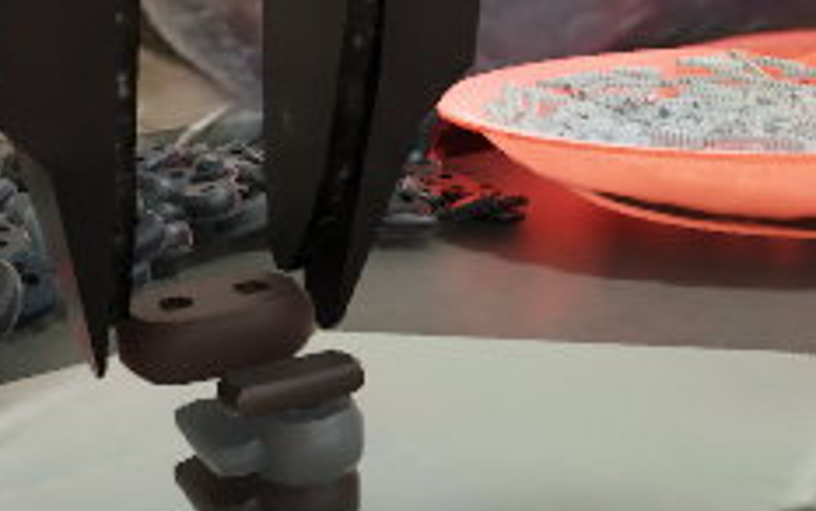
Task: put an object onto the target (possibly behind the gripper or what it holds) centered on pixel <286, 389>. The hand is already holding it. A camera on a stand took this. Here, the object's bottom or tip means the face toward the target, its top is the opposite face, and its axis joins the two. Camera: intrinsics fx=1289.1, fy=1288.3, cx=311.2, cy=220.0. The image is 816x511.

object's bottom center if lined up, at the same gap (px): (283, 350)
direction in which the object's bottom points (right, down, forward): [0.07, 0.96, 0.28]
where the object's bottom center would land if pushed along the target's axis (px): (221, 395)
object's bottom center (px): (218, 356)
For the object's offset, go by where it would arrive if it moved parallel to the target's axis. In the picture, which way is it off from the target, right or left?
left
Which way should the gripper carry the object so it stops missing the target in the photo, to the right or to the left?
It should carry it to the right.
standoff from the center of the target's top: 5 mm
